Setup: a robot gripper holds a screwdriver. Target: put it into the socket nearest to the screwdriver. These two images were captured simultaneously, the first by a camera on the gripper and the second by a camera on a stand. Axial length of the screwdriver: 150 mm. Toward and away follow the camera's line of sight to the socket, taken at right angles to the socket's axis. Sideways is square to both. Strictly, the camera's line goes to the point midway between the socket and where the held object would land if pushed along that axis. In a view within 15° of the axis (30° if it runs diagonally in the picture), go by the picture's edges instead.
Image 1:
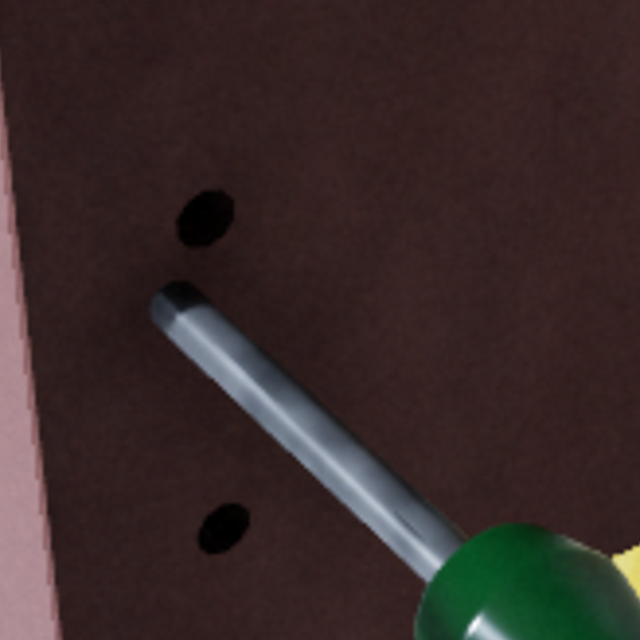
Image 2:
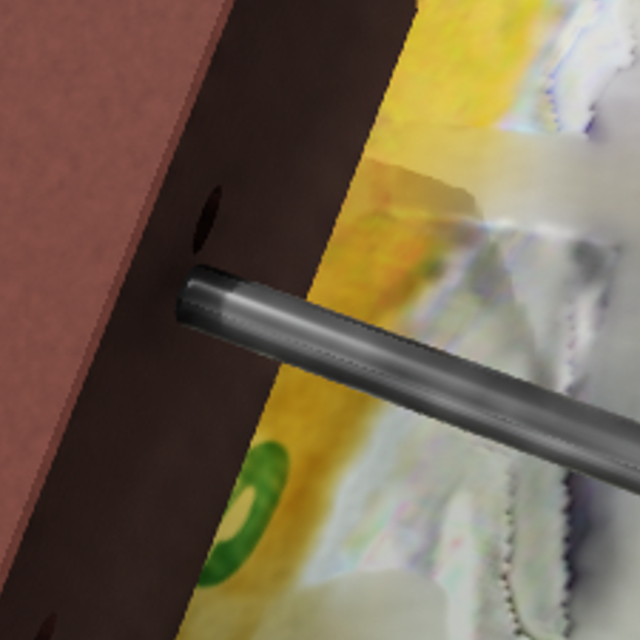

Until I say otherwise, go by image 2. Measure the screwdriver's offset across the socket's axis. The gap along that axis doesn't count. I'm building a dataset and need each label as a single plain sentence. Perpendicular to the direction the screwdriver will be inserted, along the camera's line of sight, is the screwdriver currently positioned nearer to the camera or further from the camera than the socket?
It is positioned nearer to the camera.
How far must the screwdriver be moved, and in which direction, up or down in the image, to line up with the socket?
6 mm up
